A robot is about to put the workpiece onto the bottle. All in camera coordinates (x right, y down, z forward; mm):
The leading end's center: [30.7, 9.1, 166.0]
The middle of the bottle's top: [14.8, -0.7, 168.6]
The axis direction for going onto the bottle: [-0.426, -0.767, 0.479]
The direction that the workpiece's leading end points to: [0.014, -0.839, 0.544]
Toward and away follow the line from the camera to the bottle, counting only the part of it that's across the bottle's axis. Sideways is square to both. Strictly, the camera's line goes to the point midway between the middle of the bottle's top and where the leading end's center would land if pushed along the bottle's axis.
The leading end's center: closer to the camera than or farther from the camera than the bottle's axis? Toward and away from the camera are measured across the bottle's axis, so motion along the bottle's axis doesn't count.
Farther
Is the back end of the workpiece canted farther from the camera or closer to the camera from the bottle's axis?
Closer
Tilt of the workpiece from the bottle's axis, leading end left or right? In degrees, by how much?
Right, 24°
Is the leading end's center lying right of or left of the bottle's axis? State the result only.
Right
